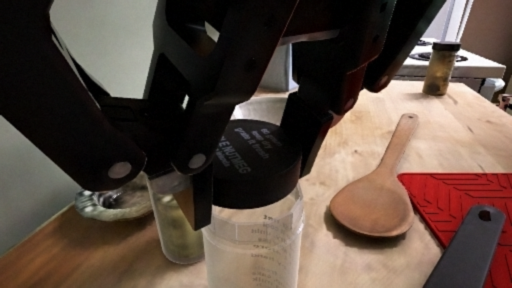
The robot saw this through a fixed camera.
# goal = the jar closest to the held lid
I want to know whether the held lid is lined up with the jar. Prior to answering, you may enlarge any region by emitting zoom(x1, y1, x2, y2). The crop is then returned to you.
zoom(180, 98, 370, 288)
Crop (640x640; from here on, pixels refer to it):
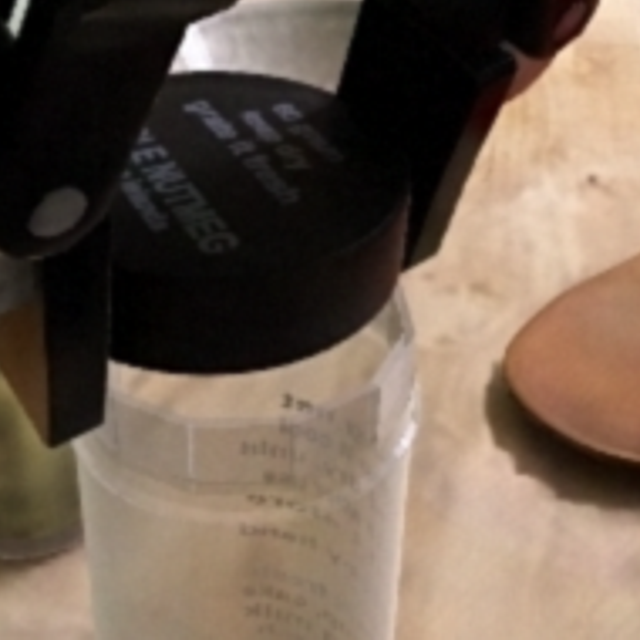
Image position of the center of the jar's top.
[241, 308]
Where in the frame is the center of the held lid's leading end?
[209, 242]
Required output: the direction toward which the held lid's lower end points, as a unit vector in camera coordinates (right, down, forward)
[-0.02, 0.86, 0.52]
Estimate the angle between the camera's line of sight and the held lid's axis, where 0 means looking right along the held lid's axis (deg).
54°
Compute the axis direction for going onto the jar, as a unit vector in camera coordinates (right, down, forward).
[0.02, 0.90, 0.44]
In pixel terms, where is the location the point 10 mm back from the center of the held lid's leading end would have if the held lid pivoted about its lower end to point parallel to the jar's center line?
[206, 175]
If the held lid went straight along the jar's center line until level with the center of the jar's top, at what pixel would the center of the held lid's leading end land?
[211, 278]
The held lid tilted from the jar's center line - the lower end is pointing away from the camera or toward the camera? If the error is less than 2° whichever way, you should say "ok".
Away
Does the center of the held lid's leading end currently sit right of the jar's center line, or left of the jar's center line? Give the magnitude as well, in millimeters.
Left, 4 mm
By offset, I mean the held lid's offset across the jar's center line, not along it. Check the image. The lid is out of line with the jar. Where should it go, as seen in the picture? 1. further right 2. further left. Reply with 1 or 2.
1
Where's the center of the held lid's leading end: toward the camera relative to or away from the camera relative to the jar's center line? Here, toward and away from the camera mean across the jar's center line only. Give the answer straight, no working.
Away
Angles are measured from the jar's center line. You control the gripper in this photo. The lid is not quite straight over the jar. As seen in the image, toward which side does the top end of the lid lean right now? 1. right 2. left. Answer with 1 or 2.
1
